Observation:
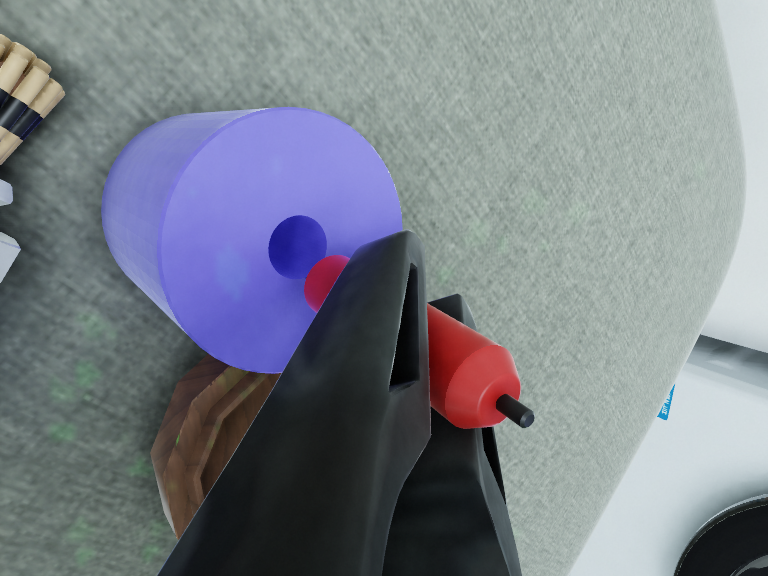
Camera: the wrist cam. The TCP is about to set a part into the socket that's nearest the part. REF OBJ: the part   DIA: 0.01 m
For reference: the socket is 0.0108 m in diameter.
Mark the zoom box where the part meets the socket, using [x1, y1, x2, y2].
[190, 140, 550, 500]
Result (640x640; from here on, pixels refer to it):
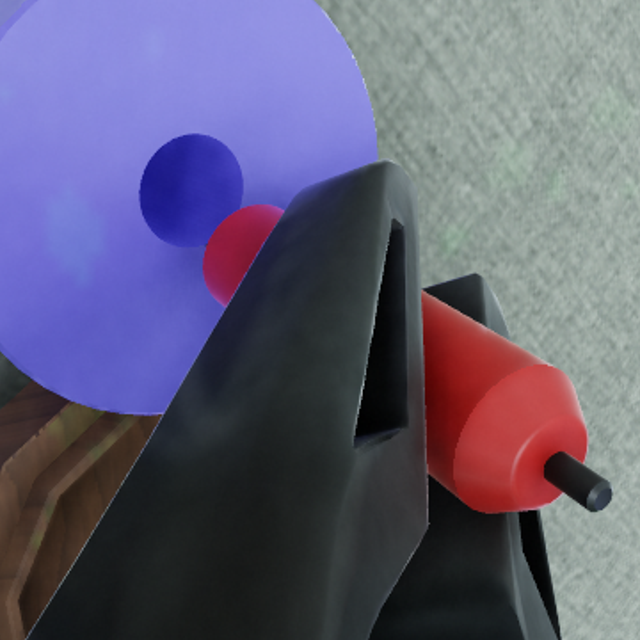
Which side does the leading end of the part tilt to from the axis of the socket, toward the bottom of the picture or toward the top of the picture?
Up
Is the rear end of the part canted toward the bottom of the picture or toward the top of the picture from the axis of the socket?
Down
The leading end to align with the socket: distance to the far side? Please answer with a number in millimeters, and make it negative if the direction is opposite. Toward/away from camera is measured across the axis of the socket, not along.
-3.3
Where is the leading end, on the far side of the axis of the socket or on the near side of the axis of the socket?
Far side
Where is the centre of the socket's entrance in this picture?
[193, 191]
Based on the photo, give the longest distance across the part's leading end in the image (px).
112 px
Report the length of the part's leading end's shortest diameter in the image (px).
93 px
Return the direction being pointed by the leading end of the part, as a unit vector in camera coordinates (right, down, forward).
[-0.54, -0.32, 0.78]
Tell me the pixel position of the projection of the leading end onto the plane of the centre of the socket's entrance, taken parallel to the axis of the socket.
[207, 237]
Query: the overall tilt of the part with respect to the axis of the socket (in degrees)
6.1°
